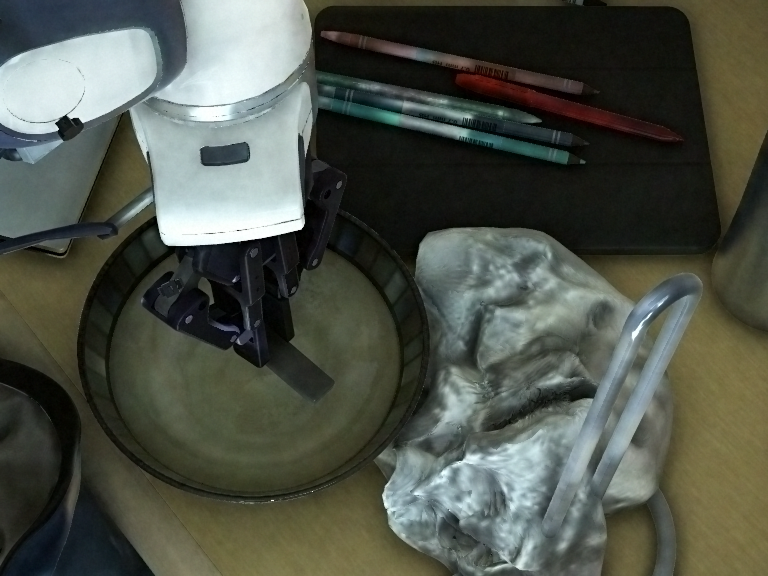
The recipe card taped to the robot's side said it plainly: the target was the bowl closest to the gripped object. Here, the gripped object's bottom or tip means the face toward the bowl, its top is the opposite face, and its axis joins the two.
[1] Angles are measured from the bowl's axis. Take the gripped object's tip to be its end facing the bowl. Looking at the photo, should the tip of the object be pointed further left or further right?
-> It should be pointed further right.
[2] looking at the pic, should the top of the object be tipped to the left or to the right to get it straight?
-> left
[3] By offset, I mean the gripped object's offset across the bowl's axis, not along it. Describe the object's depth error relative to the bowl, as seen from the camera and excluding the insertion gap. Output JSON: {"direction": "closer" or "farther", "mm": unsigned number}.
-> {"direction": "closer", "mm": 17.0}
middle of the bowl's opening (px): (254, 337)
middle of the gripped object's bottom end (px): (276, 356)
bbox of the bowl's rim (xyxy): [83, 192, 423, 495]
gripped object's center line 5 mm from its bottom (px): (277, 352)
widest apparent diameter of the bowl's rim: 341 px
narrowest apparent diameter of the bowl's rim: 301 px
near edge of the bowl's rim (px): (260, 496)
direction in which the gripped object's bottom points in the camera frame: [-0.14, 0.49, 0.86]
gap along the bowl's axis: 8.3 mm
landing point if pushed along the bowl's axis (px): (276, 362)
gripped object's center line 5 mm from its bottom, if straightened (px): (276, 352)
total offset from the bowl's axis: 20.8 mm
